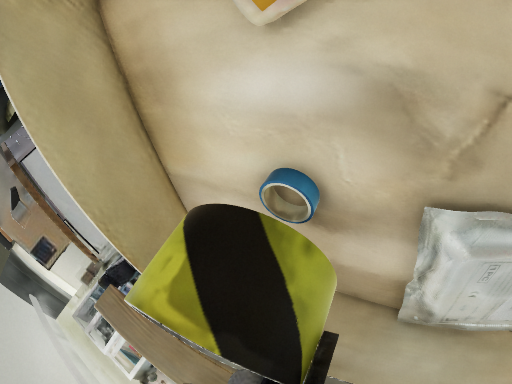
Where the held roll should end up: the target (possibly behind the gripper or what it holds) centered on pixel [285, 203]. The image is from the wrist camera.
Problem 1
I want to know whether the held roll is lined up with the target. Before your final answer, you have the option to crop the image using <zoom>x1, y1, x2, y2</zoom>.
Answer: <zoom>130, 144, 370, 384</zoom>
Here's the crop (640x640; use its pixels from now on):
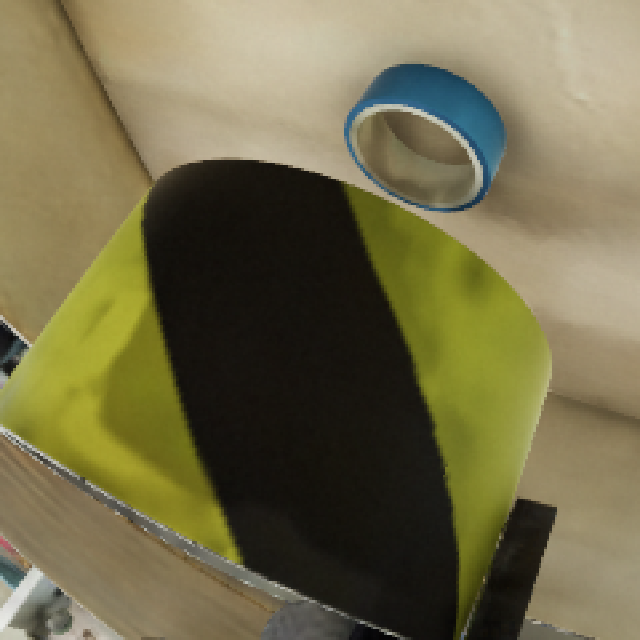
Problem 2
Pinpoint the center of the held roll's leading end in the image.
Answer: (333, 317)
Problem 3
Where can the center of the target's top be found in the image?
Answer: (414, 159)
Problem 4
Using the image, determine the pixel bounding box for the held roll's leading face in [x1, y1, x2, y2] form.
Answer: [145, 156, 553, 421]
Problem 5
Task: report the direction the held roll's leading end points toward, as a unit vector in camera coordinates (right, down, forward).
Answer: [0.40, -0.65, 0.64]
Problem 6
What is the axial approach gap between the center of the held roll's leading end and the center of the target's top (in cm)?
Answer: 3.72
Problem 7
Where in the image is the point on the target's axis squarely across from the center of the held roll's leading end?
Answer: (332, 298)
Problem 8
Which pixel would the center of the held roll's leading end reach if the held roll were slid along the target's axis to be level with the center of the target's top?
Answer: (412, 182)
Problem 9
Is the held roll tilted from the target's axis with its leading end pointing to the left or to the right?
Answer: Left
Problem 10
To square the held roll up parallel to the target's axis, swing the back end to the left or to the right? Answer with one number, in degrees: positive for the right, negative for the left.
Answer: -3
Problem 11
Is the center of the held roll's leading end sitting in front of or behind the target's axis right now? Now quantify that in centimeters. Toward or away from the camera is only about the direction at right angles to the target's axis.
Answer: 0.80 cm behind
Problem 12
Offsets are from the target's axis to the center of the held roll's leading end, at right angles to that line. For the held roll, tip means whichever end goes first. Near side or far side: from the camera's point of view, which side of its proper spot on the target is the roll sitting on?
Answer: Far side
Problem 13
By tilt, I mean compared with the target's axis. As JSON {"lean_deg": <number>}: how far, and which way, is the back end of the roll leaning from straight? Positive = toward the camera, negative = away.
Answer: {"lean_deg": 4}
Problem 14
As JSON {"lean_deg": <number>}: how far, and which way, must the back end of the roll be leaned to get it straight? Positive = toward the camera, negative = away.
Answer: {"lean_deg": -4}
